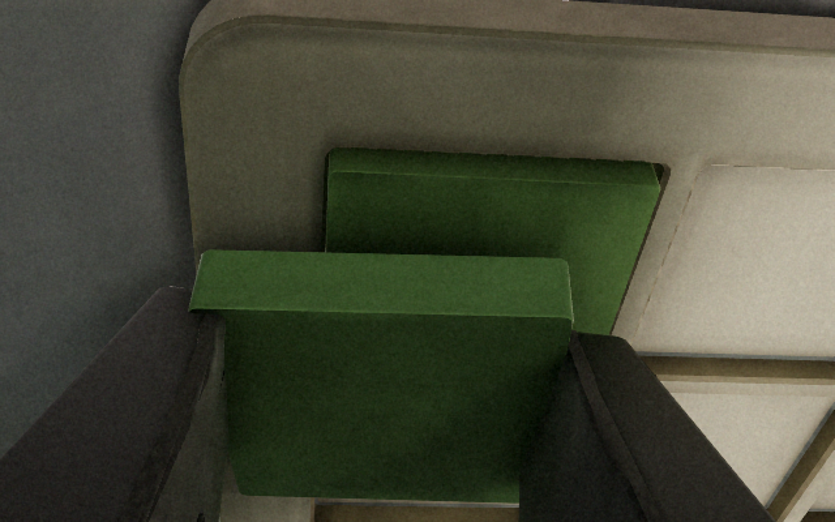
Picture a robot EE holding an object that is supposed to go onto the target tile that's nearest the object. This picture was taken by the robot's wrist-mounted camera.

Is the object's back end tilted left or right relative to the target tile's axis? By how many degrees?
left, 4 deg
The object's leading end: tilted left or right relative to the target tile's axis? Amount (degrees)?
right, 4 deg
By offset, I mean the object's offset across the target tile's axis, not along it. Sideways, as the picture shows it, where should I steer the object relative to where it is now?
Further right
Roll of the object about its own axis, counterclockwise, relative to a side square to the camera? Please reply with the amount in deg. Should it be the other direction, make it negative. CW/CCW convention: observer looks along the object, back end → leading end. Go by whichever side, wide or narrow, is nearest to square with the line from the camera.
3
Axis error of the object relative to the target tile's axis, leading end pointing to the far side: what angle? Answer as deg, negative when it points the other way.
-3
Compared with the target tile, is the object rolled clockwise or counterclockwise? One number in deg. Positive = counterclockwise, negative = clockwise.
5
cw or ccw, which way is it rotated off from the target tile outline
ccw
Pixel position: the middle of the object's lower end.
(387, 361)
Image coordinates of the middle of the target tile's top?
(475, 295)
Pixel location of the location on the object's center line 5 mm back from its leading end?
(384, 415)
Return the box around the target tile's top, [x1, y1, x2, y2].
[318, 169, 665, 393]
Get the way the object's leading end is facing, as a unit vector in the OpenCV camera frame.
[0.03, -0.74, 0.67]
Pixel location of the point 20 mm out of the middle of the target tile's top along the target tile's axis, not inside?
(499, 509)
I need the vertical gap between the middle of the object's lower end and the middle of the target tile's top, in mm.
6.7 mm
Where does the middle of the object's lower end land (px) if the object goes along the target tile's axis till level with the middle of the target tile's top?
(386, 298)
